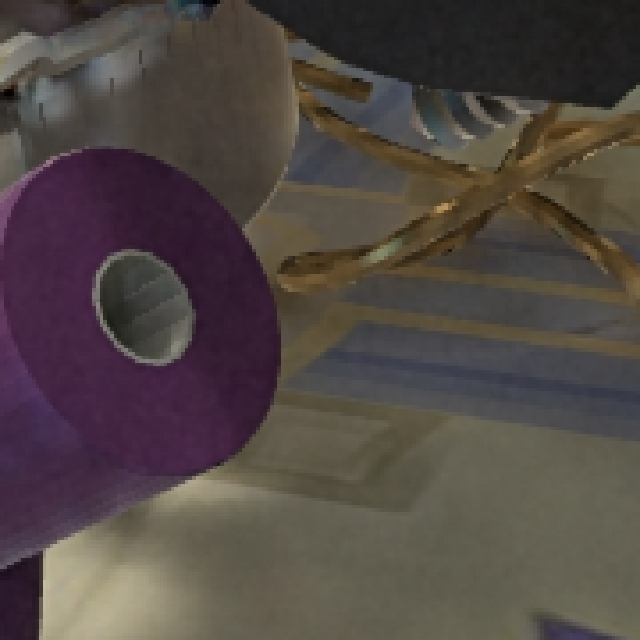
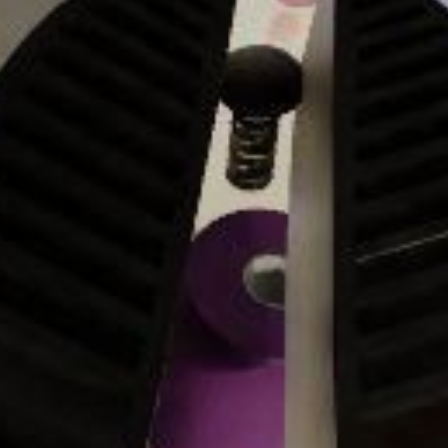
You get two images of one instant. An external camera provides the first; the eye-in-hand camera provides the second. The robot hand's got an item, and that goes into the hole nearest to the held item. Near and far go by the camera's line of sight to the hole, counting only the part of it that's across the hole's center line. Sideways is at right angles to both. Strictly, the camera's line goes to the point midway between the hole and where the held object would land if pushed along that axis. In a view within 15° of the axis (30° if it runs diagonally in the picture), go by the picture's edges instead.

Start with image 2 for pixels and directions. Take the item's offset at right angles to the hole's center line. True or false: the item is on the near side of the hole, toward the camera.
True

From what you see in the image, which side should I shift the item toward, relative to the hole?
The right

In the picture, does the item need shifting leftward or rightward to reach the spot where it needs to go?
It needs shifting rightward.

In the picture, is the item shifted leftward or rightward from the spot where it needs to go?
It's shifted leftward.

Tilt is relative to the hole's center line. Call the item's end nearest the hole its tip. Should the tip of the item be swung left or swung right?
It should be swung left.
